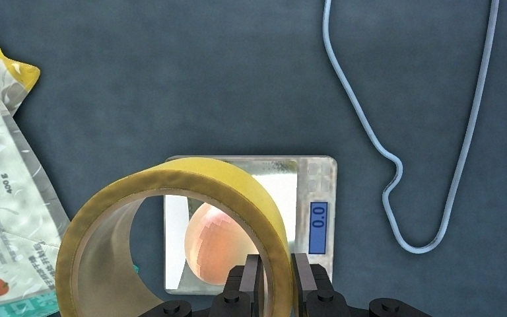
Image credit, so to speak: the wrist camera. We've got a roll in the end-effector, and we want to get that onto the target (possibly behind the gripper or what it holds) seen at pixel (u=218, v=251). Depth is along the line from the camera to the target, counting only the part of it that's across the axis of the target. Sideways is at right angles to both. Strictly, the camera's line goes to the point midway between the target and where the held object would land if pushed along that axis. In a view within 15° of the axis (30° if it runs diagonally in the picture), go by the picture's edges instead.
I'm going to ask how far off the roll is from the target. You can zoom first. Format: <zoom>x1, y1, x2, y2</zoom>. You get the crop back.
<zoom>100, 67, 350, 317</zoom>
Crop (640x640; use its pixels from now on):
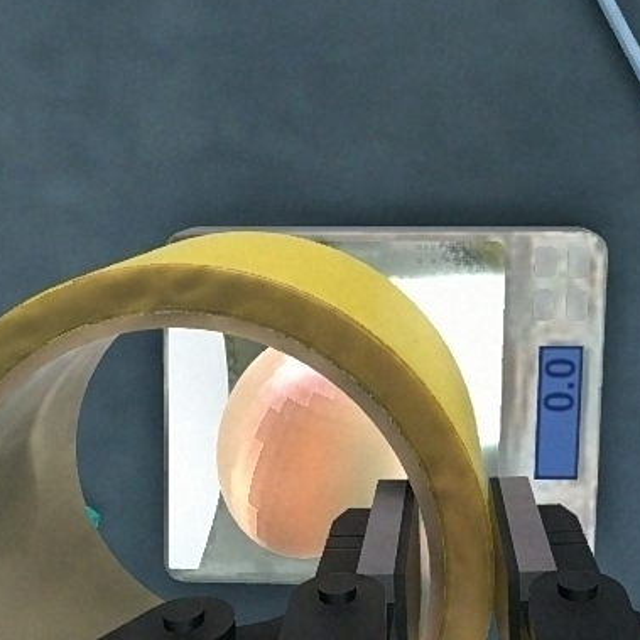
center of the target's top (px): [304, 472]
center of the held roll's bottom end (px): [252, 457]
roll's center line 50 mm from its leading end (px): [186, 564]
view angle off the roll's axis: 24°
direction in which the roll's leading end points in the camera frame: [0.06, -0.10, 0.99]
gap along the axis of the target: 3.7 mm
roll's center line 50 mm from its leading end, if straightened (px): [189, 562]
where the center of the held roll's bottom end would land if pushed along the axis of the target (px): [255, 451]

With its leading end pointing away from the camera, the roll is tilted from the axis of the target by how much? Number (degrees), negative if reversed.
-1

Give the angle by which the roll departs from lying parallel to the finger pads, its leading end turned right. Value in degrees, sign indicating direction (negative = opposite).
0

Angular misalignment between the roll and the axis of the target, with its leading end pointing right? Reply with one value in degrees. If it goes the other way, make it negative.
0
